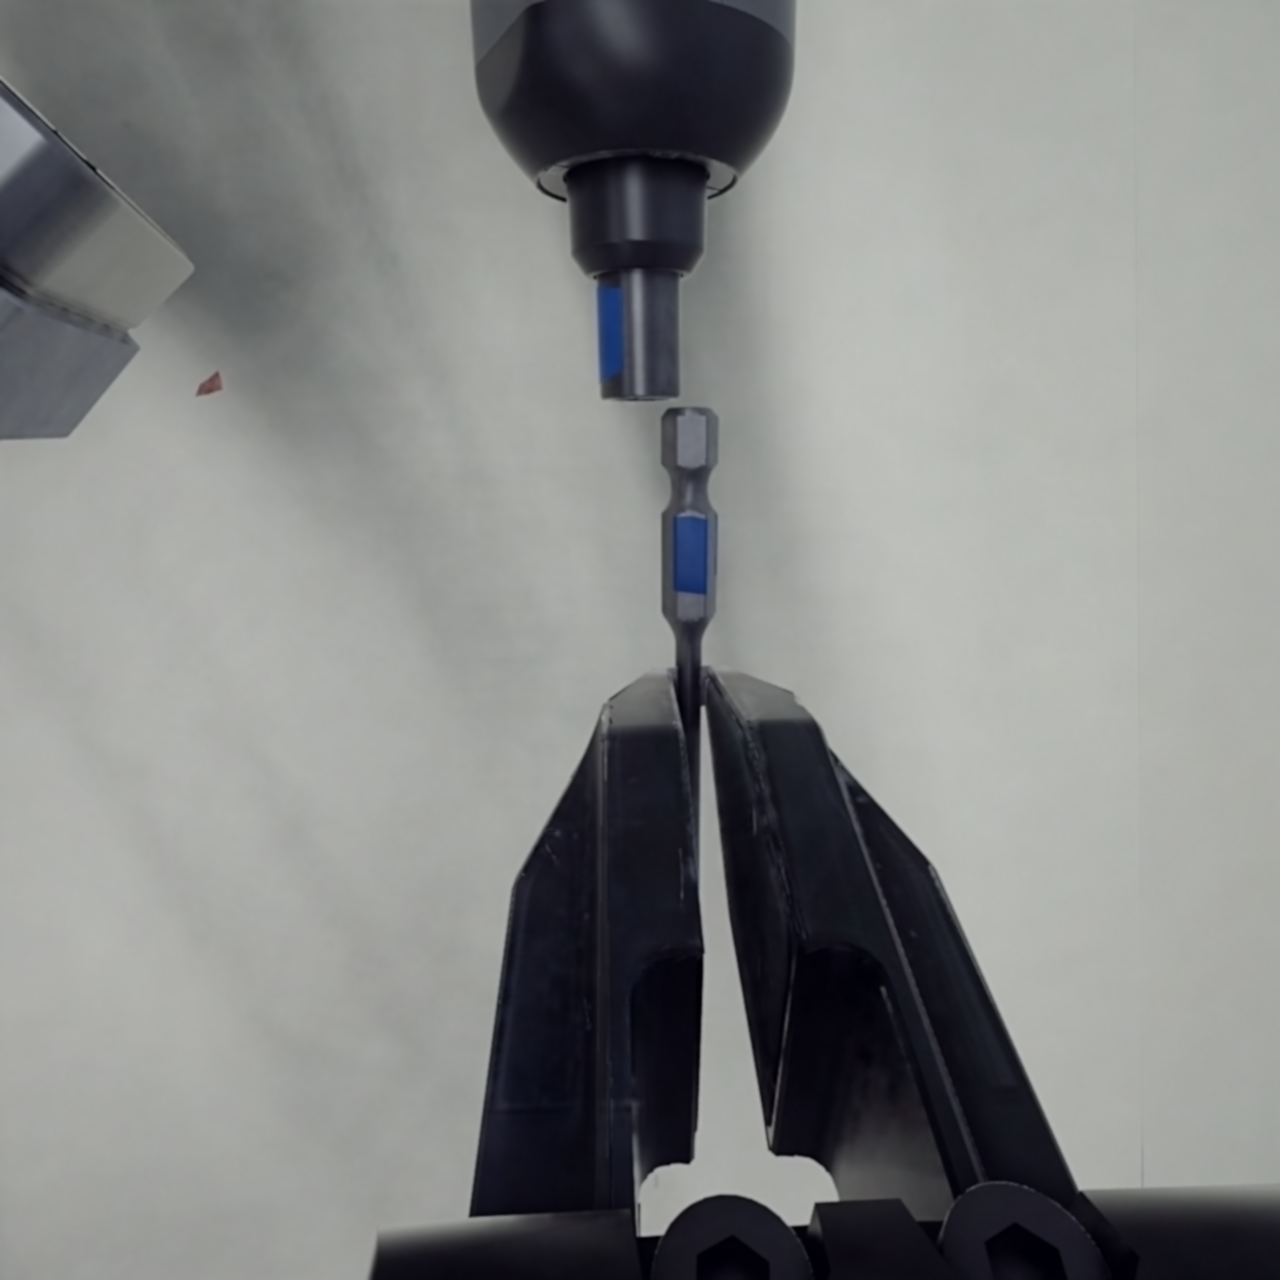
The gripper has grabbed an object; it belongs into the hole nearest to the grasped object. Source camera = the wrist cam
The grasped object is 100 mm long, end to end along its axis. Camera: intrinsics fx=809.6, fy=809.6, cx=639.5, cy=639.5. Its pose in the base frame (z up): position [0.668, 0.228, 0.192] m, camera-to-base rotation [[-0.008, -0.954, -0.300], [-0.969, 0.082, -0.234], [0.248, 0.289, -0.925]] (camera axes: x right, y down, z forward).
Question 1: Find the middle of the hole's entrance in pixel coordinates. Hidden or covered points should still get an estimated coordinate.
[640, 399]

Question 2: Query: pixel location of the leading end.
[689, 407]

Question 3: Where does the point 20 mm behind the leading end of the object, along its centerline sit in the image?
[688, 570]

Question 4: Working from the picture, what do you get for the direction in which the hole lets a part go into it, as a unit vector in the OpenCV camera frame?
[-0.02, -0.97, -0.26]

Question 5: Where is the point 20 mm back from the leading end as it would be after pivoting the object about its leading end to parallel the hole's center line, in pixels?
[690, 570]

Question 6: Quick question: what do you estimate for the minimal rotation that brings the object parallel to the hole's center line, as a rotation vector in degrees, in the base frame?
[0, -1, 1]

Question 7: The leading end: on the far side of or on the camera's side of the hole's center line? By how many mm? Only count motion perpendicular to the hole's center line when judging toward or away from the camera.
Can't tell exactly from this view: probably between 13 mm to the camera's side and 1 mm to the far side. I'd look again from closer, or from another side.

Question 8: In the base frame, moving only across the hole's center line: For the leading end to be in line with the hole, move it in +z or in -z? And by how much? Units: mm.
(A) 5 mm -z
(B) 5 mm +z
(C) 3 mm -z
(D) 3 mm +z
A

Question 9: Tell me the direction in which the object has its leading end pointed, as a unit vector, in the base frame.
[1.00, -0.01, -0.06]

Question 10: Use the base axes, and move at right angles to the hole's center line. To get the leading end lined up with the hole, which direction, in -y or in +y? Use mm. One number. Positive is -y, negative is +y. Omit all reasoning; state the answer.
-5

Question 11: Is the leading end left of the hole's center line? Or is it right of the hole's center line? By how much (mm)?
6 mm right

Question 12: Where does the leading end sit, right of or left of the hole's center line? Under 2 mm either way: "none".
right

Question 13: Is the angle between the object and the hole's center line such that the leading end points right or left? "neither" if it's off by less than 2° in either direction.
neither
